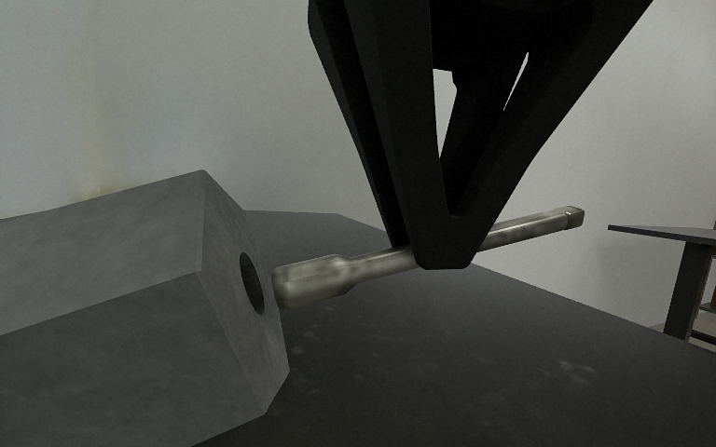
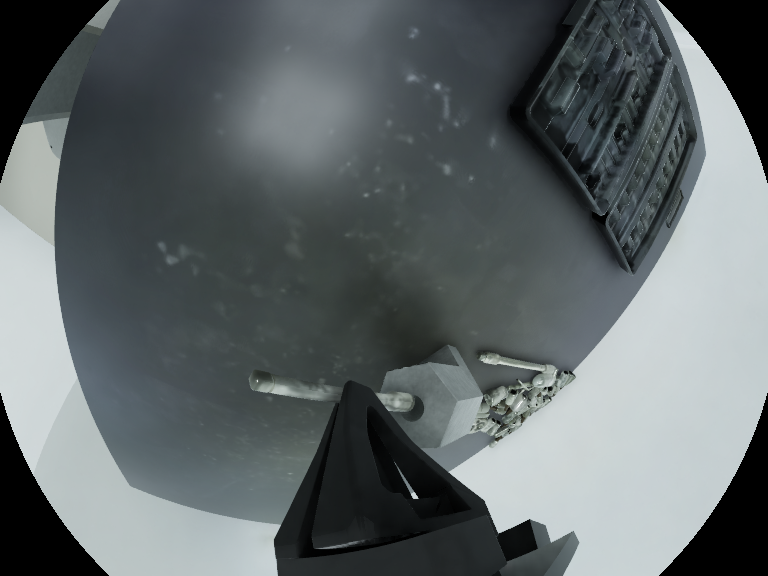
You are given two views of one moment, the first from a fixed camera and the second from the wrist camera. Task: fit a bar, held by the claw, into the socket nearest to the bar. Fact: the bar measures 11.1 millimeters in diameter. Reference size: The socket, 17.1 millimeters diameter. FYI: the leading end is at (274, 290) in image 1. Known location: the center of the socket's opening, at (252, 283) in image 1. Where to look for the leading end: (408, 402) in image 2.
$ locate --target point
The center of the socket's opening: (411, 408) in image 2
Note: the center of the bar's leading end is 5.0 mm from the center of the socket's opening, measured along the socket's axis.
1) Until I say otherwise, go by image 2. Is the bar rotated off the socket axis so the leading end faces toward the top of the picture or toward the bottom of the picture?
down
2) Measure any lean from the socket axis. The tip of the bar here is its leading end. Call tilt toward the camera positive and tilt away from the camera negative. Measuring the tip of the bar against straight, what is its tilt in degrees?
+3°
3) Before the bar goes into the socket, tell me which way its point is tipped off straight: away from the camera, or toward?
Toward
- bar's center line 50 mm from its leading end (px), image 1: (448, 247)
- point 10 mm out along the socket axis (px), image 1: (290, 270)
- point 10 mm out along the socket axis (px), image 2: (402, 409)
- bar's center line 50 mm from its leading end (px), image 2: (346, 396)
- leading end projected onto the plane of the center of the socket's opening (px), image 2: (412, 402)
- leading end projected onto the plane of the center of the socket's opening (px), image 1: (255, 297)
